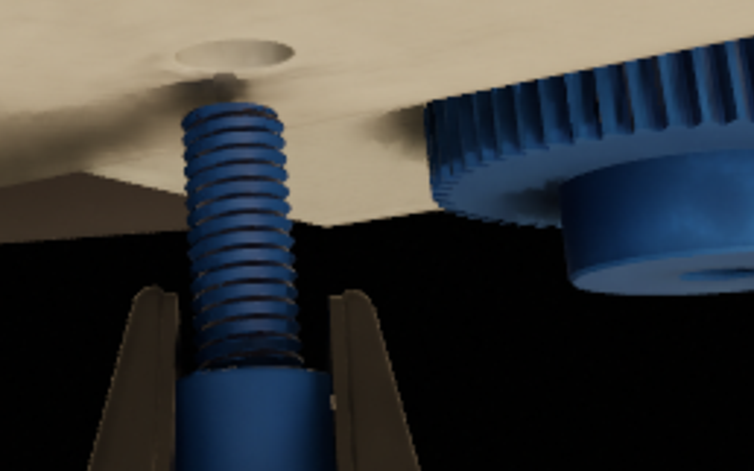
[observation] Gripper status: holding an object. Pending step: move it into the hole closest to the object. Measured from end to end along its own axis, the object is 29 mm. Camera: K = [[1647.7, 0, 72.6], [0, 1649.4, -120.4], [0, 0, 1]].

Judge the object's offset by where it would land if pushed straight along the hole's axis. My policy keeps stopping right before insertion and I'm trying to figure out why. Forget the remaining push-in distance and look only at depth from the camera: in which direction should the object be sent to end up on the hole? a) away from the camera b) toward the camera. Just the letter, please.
b
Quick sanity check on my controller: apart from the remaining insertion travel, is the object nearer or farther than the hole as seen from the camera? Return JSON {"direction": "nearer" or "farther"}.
{"direction": "farther"}
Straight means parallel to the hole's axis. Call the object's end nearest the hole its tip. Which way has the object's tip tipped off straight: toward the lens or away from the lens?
Away from the lens, by 7°.
